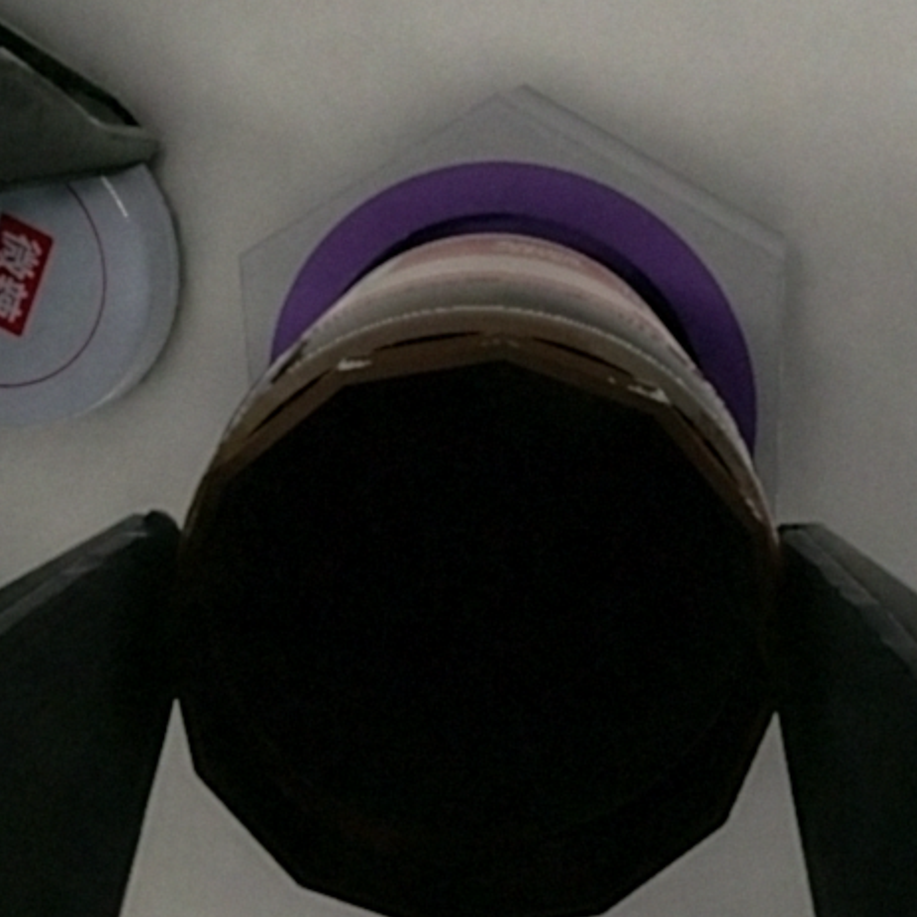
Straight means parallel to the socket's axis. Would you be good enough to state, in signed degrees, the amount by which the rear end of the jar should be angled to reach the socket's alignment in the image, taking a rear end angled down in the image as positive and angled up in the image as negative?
+6°
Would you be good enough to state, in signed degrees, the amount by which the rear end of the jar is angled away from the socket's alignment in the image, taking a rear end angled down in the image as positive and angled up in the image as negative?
-6°
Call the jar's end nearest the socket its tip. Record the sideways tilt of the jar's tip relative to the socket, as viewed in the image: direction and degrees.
Left, 11°
